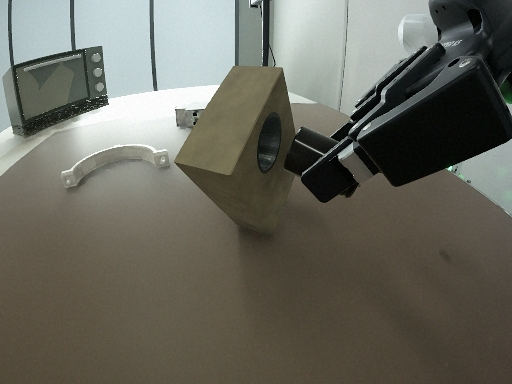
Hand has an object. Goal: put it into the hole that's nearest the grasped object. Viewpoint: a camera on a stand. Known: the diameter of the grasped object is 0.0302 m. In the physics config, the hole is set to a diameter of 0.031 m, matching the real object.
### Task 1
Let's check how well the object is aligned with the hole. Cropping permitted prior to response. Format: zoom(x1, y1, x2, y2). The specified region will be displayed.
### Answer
zoom(210, 90, 330, 210)
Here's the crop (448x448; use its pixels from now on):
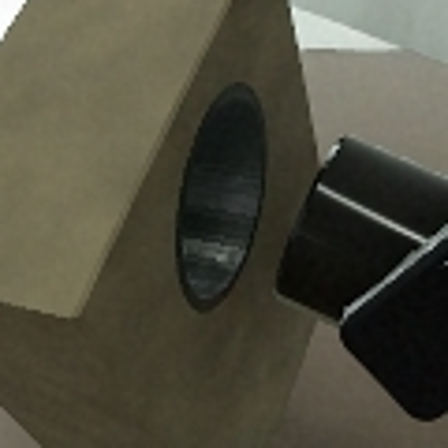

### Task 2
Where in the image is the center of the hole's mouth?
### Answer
(226, 198)

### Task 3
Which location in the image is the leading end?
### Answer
(310, 216)

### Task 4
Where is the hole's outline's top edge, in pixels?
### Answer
(244, 97)

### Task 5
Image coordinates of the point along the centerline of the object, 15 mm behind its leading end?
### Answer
(392, 253)

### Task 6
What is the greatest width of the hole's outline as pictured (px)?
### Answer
205 px

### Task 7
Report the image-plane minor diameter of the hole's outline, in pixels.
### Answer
72 px

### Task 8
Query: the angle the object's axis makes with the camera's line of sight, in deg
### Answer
83°

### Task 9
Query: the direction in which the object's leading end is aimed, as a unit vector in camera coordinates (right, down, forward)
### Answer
[-0.89, -0.42, 0.19]

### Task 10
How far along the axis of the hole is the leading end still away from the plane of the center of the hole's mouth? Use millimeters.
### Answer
9 mm

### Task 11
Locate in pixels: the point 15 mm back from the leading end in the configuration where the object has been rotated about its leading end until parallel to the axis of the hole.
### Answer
(397, 234)

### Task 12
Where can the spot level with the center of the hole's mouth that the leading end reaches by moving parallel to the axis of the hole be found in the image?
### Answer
(262, 206)

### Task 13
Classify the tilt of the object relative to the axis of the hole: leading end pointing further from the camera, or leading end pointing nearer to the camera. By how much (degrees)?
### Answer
Nearer, 8°

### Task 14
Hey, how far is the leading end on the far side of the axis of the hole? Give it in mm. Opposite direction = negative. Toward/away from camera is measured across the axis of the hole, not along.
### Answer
18

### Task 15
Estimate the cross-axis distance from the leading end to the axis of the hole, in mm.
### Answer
18 mm
